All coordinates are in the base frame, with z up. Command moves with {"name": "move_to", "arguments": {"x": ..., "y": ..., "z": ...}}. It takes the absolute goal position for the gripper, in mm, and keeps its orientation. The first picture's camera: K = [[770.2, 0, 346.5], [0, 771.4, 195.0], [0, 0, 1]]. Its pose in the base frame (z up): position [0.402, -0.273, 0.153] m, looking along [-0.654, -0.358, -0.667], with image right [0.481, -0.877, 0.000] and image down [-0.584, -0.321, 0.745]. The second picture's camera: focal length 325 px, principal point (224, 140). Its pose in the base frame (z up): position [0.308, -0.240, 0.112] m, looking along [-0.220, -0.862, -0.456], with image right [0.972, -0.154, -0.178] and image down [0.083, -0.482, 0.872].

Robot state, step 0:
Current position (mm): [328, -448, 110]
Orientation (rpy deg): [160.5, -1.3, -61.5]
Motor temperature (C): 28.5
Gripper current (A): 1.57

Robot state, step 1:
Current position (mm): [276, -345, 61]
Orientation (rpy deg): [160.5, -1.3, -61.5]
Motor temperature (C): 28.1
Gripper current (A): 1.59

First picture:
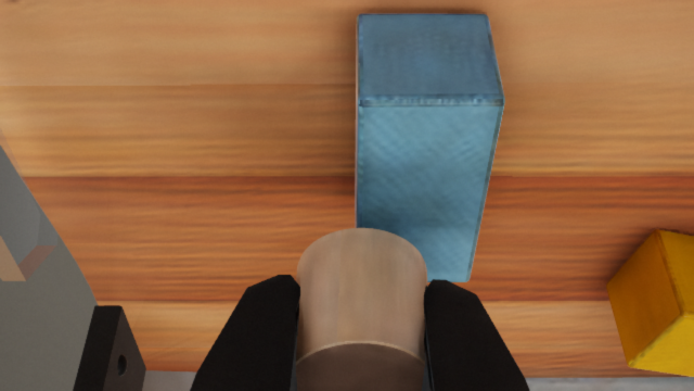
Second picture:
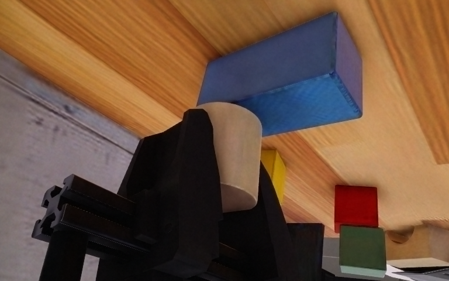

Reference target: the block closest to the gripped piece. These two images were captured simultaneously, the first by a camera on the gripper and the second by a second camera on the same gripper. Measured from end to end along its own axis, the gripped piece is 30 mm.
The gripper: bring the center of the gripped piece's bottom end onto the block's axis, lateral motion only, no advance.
{"name": "move_to", "arguments": {"x": 293, "y": -350, "z": 61}}

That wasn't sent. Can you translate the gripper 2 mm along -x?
{"name": "move_to", "arguments": {"x": 274, "y": -345, "z": 61}}

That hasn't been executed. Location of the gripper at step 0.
[328, -448, 110]
